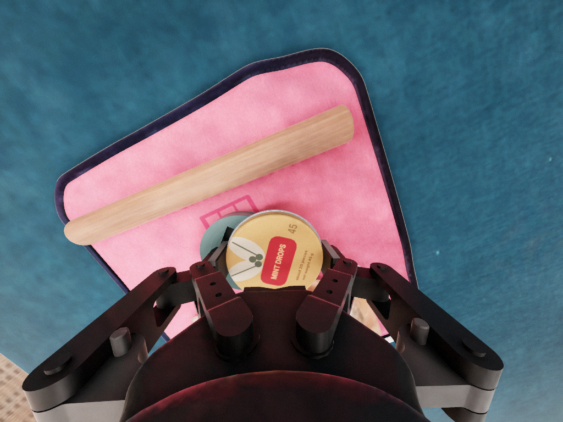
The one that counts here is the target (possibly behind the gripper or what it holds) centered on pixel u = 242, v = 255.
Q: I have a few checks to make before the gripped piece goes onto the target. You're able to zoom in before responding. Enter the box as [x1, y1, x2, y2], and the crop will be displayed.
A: [150, 150, 380, 380]
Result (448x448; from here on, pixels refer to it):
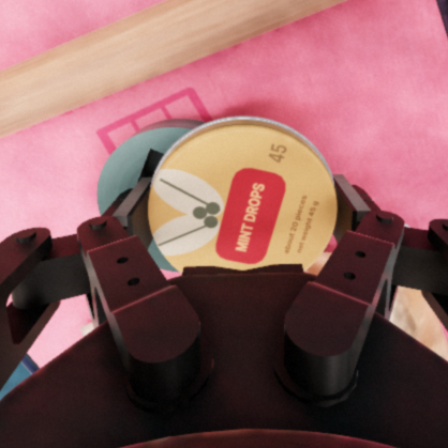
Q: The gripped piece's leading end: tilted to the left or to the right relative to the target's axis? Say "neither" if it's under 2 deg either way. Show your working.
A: Leading end at (243, 204)
10 mm back along its center line: (243, 218)
If it were straight, that would be at (242, 218)
The difference has a component of 1.2 px to the right
At about 2.54 px/mm, that's 1.2 / 2.54 = 0.5 mm
Its rear end leans asin(0.5 / 10) = 3° that way, so its leading end points to the left
Answer: Left
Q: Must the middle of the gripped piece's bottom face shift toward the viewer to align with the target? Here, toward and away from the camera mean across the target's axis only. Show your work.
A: Leading end at (243, 204), target at (179, 205)
Gap along the axis ≈ 7.0 mm
Pushed straight on, it lands at (244, 196)
Its miss has a component of 25.1 px toward the viewer
Scale that way ≈ 1.97 px/mm
Offset = 25.1 / 1.97 = 12.7 mm
Answer: No
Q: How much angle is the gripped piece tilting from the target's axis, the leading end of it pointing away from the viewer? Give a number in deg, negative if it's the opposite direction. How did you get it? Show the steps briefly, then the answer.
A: If it were straight, the gripped piece would be seen about 32° from end-on
It's seen about 30° from end-on
Its rear end leans 32 - 30 = 2° toward the viewer, so its leading end points away from the viewer
Answer: 2
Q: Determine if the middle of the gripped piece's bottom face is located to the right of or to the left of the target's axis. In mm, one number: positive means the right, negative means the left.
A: 26.7
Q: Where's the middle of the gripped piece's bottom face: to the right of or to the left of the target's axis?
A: Right
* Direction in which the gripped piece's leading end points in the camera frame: [-0.04, -0.27, 0.96]
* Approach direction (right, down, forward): [0.02, -0.29, 0.96]
